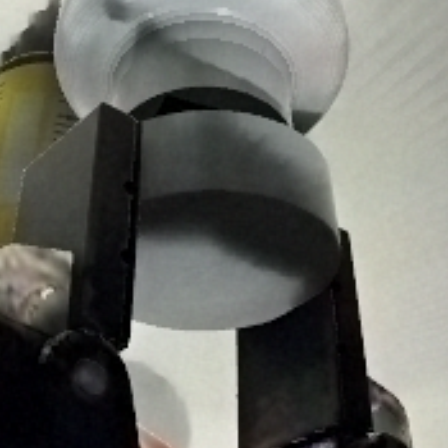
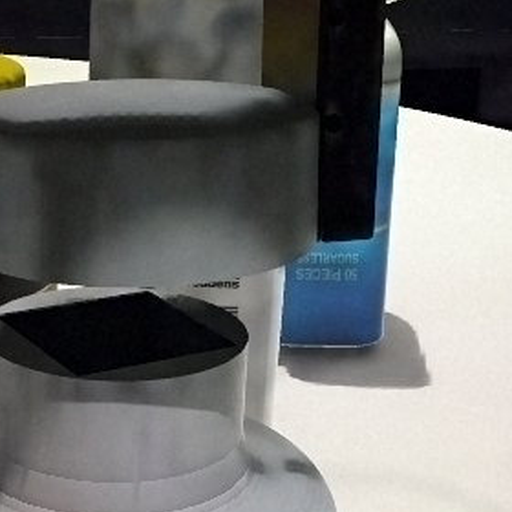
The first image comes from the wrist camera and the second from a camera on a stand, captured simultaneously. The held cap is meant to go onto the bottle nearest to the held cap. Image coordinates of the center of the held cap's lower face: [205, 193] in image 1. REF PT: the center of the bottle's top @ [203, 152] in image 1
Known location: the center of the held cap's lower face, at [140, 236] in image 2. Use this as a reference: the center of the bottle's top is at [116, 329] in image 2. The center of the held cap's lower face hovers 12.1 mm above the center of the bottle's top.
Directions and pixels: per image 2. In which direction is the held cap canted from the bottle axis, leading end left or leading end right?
right

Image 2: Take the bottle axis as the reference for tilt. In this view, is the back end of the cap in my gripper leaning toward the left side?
Yes

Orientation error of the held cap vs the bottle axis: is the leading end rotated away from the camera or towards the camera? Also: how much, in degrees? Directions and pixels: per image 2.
towards, 2°

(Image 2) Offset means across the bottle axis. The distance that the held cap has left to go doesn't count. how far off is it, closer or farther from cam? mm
closer, 2.4 mm

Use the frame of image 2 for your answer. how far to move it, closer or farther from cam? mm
farther, 2.4 mm
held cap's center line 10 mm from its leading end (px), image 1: [206, 245]
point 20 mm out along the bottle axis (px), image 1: [204, 246]
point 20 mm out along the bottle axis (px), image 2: [119, 160]
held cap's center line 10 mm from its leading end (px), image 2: [138, 146]
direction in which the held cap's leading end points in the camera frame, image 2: [0.00, 0.94, 0.34]
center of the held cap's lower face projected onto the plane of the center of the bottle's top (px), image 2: [137, 337]
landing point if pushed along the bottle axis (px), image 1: [205, 138]

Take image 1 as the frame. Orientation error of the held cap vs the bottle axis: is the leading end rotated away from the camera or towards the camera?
towards

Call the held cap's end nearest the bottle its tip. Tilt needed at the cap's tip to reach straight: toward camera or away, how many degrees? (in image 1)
Away, 4°
